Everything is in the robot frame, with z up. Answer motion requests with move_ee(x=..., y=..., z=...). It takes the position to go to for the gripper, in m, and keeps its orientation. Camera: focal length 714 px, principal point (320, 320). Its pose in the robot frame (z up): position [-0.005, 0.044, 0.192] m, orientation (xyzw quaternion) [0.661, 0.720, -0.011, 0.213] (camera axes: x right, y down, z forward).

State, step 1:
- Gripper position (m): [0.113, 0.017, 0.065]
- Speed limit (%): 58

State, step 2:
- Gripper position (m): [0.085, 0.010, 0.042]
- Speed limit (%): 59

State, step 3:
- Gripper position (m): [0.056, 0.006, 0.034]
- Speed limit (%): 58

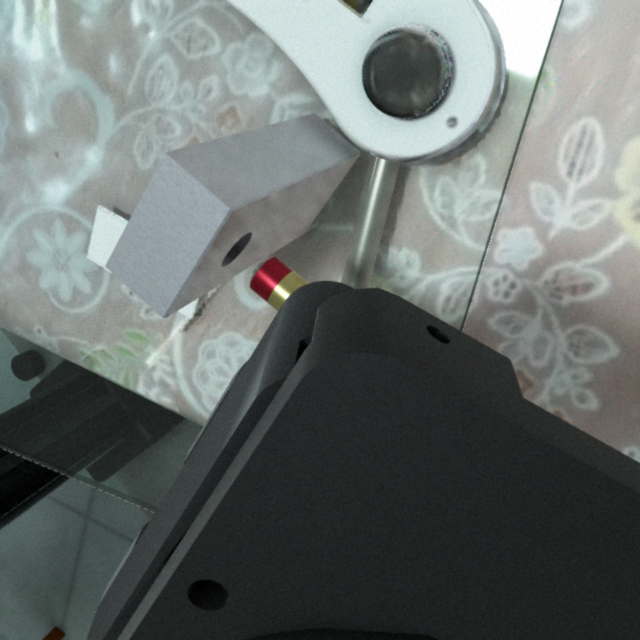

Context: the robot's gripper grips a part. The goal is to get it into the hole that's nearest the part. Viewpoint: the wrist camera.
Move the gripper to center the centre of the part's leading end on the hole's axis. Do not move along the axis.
move_ee(x=0.058, y=0.005, z=0.029)
